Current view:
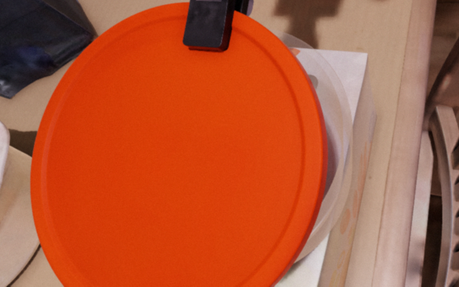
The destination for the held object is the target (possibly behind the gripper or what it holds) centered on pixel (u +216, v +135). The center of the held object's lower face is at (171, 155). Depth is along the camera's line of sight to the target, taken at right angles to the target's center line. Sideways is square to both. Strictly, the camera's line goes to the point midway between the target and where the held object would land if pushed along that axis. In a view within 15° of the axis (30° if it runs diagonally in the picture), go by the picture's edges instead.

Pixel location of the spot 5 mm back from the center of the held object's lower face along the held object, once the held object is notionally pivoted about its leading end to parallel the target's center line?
(166, 152)
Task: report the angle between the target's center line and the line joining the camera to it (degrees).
34°
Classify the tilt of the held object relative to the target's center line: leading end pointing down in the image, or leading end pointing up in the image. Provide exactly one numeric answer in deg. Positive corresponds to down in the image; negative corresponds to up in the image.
-12
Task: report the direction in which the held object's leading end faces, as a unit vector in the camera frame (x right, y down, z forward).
[0.26, 0.21, 0.94]
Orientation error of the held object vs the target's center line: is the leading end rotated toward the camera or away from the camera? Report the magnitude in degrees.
away, 8°
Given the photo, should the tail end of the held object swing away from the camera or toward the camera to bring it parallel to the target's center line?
away
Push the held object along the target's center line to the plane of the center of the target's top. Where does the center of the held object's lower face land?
(190, 167)
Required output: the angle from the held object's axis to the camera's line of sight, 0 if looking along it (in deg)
33°
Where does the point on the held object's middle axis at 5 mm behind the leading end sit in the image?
(166, 154)
